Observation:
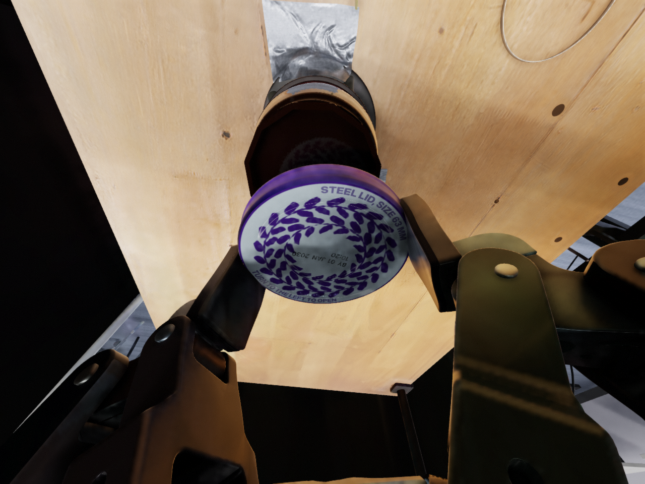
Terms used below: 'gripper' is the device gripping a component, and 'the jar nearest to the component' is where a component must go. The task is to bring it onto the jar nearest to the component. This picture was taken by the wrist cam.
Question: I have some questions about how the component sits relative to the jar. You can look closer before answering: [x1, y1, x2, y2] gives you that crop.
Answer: [140, 10, 510, 380]
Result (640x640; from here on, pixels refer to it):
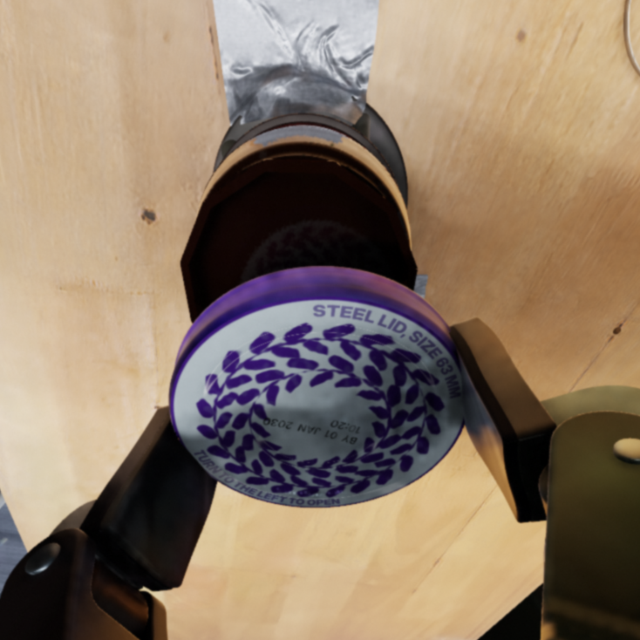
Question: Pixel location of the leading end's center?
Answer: (318, 402)
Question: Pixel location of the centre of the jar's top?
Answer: (299, 296)
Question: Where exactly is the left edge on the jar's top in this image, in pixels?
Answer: (181, 291)
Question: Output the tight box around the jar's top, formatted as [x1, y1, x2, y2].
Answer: [179, 160, 415, 390]
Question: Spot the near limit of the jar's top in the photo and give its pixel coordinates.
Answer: (301, 156)
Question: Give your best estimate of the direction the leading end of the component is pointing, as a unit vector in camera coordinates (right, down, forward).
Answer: [-0.02, -0.68, 0.74]
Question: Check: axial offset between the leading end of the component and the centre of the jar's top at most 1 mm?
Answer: no
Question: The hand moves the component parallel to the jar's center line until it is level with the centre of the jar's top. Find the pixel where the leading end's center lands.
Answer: (318, 358)
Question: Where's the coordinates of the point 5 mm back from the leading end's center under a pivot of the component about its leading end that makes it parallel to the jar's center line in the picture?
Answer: (319, 414)
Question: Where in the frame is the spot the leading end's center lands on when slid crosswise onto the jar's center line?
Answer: (295, 333)
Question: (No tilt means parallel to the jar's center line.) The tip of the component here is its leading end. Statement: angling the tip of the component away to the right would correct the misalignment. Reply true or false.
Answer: true
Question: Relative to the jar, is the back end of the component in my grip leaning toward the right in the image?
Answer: Yes
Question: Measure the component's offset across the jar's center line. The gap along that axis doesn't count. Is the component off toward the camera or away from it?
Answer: away
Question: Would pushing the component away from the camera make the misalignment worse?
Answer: Yes
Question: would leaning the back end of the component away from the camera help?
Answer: no
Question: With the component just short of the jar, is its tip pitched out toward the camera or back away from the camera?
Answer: Out toward the camera
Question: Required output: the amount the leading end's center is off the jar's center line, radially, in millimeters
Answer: 18.7 mm
